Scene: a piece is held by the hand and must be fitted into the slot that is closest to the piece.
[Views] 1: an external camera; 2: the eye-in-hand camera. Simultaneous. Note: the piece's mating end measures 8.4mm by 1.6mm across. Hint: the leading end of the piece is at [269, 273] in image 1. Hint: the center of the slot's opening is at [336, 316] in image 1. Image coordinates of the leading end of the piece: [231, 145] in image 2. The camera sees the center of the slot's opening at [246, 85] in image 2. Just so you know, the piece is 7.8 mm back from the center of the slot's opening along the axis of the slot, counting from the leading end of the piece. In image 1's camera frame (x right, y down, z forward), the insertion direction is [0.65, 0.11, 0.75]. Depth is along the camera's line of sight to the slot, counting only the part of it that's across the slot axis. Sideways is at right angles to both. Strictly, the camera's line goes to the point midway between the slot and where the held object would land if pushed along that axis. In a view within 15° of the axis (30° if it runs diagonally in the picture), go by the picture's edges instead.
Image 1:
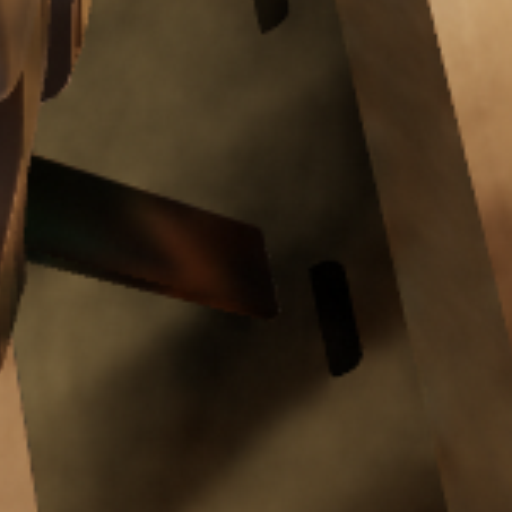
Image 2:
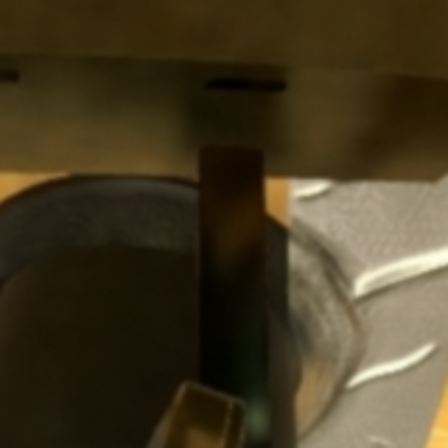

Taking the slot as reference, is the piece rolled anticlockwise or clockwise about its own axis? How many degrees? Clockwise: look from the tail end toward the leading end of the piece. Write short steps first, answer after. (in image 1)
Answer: Across its leading end, its midline runs from [259, 228] to [279, 319]
Matched to the slot, that would run from [260, 228] to [278, 320]
So it's rolled about 1° anticlockwise
So: Anticlockwise, 1°

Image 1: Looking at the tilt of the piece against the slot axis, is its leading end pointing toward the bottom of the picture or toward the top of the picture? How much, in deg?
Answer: Up, 4°

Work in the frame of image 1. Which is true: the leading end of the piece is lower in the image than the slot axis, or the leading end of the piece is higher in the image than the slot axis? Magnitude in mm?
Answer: Higher, 1.2 mm

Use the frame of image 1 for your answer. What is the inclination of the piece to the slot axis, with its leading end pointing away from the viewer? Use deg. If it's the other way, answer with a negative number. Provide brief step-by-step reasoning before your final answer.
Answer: If it were straight, the piece would be seen about 39° from end-on
It's seen about 43° from end-on
Its tail end leans 43 - 39 = 4° away from the viewer, so its leading end points toward the viewer
So: -4

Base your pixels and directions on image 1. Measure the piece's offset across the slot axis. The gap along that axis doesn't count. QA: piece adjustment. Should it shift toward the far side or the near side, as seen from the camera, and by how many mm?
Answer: Near side, 1.9 mm
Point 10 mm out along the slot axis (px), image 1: [265, 288]
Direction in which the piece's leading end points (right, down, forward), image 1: [0.72, 0.07, 0.69]
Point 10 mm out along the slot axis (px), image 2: [251, 161]
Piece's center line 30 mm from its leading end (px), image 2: [239, 397]
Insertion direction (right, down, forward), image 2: [-0.06, -0.97, 0.23]
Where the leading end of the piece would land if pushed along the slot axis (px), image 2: [228, 86]
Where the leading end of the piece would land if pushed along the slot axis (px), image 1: [324, 295]
